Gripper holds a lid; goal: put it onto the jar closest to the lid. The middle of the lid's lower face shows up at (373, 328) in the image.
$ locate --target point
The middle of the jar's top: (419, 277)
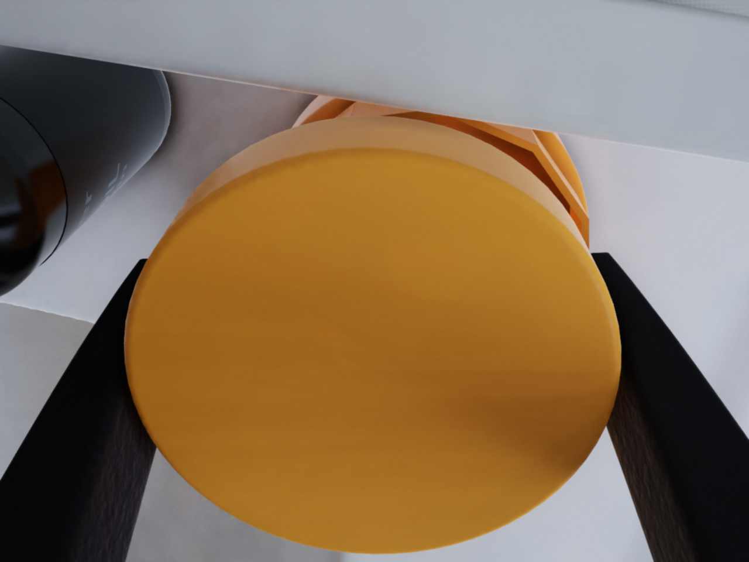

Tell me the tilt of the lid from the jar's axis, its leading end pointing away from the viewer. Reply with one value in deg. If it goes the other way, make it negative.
-1

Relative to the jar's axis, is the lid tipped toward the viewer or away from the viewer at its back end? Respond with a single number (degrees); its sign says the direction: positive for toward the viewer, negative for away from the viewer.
-1

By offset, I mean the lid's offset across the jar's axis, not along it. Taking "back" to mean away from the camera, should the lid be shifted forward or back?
back

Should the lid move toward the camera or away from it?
away

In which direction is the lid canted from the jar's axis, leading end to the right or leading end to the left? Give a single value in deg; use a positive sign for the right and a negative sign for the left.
-2

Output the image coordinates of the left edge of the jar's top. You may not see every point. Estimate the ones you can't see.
(249, 265)

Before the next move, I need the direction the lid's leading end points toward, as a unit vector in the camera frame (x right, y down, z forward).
[0.03, -0.49, 0.87]

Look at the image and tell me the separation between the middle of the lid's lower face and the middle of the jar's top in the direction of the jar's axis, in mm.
21.8 mm

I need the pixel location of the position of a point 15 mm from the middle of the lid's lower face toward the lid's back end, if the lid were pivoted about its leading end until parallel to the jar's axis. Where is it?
(367, 381)

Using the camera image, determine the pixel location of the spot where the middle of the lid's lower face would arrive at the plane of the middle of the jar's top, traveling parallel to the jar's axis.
(380, 270)
